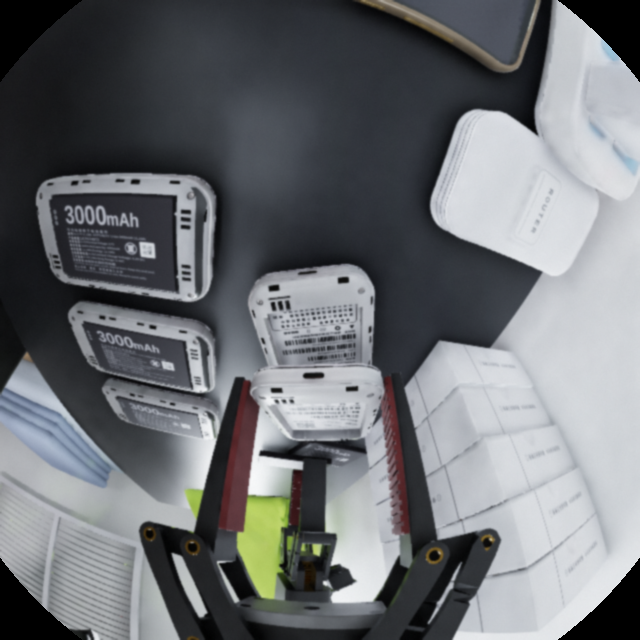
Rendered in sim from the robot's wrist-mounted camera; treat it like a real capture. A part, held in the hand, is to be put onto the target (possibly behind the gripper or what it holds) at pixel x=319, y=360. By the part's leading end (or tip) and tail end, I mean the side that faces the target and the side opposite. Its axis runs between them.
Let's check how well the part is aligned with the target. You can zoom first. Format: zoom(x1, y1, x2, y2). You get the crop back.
zoom(150, 160, 450, 460)
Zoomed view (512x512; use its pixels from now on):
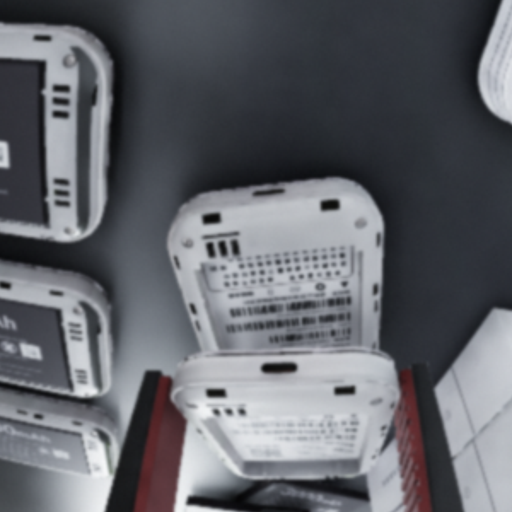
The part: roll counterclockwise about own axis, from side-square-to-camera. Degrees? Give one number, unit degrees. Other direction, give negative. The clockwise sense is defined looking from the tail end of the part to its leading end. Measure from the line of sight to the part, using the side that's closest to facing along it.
4
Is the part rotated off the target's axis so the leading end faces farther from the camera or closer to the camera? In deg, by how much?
13° closer
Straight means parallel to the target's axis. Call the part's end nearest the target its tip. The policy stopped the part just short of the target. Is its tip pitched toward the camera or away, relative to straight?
Its tip is pitched toward the camera.
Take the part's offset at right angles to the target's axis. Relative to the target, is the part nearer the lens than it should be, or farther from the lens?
Farther
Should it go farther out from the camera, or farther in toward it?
Farther in toward the camera, 23 mm.
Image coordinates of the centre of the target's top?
(289, 342)
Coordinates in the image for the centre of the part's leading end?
(294, 413)
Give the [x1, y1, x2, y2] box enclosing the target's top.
[167, 202, 376, 427]
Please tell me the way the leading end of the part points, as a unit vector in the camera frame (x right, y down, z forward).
[0.00, -0.80, 0.60]
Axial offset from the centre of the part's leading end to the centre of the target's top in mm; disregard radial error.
14 mm
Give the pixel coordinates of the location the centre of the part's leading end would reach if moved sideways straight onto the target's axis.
(291, 373)
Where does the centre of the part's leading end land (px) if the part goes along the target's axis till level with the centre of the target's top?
(292, 382)
